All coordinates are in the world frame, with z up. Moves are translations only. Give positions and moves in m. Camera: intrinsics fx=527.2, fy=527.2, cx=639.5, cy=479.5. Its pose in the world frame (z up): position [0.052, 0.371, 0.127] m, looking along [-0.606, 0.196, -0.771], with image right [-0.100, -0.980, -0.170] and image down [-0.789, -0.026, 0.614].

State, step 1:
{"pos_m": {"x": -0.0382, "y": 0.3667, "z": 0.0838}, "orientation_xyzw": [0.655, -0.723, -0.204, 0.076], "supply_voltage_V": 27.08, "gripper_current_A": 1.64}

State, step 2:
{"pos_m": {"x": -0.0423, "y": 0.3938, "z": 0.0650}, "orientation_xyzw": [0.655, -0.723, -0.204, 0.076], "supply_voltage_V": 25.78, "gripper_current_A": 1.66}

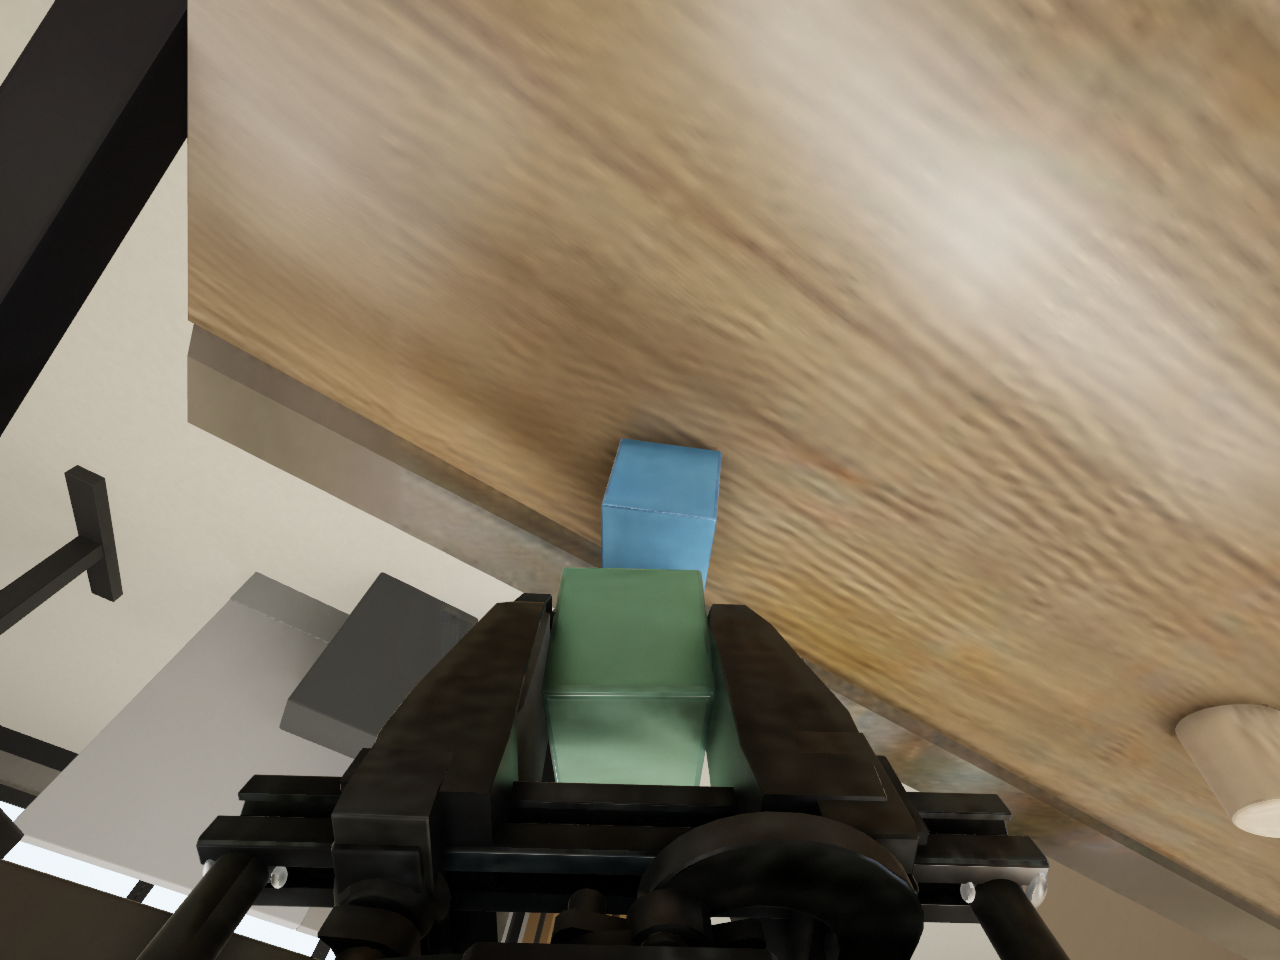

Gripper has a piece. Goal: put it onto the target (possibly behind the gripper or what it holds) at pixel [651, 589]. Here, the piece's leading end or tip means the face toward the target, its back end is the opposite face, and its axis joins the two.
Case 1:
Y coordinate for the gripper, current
0.3938 m
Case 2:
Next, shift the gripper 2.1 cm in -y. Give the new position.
{"x": -0.0423, "y": 0.3728, "z": 0.0650}
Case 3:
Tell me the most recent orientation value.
[0.655, -0.723, -0.204, 0.076]
